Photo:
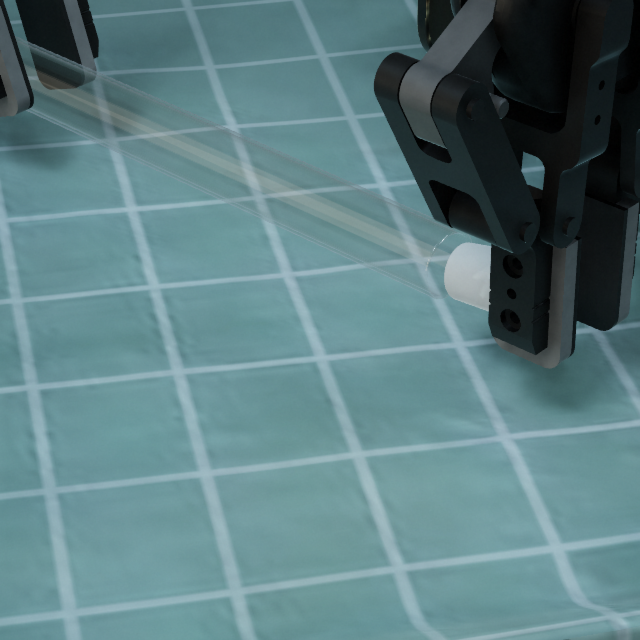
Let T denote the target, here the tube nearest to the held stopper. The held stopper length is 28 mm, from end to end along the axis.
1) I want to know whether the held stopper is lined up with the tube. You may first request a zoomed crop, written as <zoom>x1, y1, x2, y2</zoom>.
<zoom>400, 200, 510, 310</zoom>
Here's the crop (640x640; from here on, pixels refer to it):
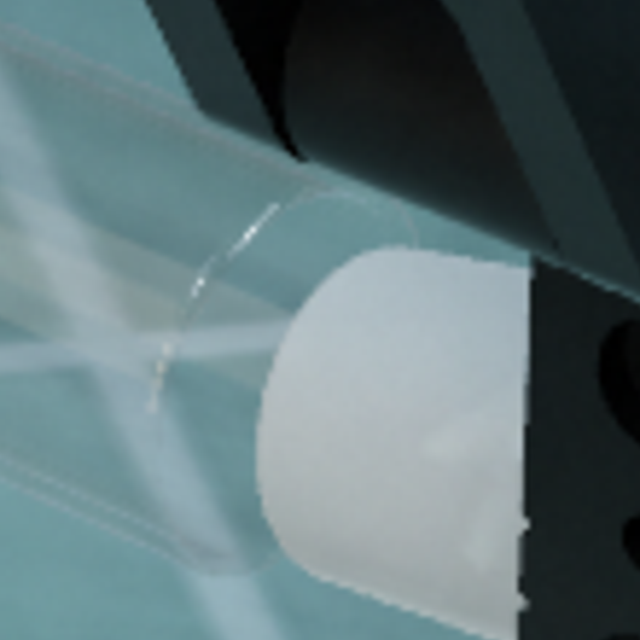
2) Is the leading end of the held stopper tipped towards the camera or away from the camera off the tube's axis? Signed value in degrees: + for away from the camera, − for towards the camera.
+3.6
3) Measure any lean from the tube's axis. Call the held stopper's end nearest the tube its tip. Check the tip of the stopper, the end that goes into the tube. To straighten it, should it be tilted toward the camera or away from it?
Toward the camera
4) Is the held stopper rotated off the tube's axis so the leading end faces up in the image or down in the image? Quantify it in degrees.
Down, 7.4°
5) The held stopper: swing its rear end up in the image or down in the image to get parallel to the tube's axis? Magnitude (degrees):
Down, 7.4°
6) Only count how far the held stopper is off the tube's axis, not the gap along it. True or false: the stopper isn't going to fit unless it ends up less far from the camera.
True
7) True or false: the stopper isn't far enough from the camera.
False
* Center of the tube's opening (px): x=290, y=379
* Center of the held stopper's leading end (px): x=357, y=411
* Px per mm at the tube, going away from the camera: 11.9
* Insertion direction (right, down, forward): [-0.73, -0.35, 0.58]
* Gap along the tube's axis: 2 mm
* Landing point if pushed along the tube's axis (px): x=321, y=395
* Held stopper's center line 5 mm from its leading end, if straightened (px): x=440, y=448
